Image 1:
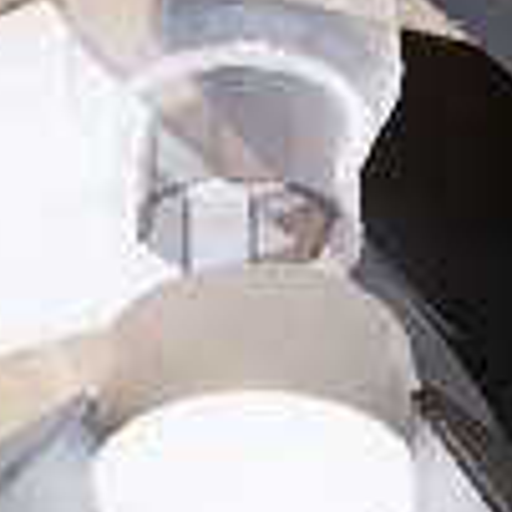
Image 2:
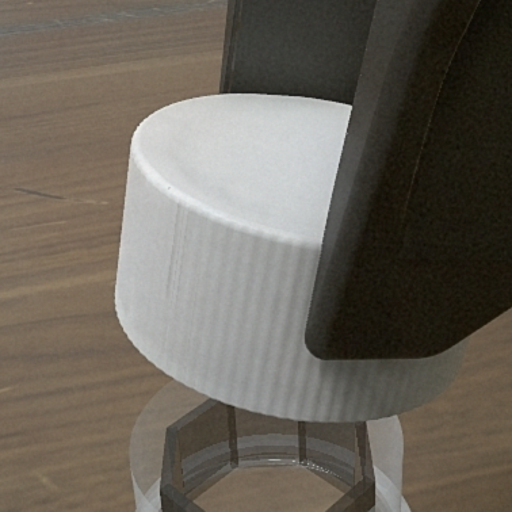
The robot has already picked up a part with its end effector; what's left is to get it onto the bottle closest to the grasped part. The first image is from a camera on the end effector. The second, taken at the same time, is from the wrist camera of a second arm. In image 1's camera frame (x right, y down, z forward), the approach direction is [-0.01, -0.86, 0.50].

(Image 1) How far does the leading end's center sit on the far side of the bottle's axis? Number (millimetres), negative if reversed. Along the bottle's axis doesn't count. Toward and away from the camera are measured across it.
-2.9
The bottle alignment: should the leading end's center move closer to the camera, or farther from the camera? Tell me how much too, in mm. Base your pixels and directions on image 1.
Farther, 2.9 mm
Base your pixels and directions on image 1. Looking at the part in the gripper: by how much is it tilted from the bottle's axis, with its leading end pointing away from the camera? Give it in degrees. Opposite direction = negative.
11
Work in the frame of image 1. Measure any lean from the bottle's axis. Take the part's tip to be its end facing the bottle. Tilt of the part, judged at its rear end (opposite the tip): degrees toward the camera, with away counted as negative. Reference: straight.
11°
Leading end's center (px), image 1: (255, 367)
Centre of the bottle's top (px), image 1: (235, 230)
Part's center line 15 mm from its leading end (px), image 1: (255, 471)
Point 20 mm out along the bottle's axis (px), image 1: (237, 369)
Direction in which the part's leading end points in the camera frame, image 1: [0.01, -0.75, 0.66]
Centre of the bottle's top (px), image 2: (266, 452)
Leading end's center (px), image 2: (290, 310)
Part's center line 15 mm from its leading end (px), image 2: (314, 183)
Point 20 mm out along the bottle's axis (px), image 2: (260, 313)
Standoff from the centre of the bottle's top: 21.2 mm
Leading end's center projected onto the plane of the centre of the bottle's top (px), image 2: (294, 461)
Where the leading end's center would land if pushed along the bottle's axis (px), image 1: (252, 217)
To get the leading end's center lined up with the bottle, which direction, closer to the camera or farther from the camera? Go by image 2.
Farther
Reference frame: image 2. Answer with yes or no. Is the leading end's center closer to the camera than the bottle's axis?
Yes
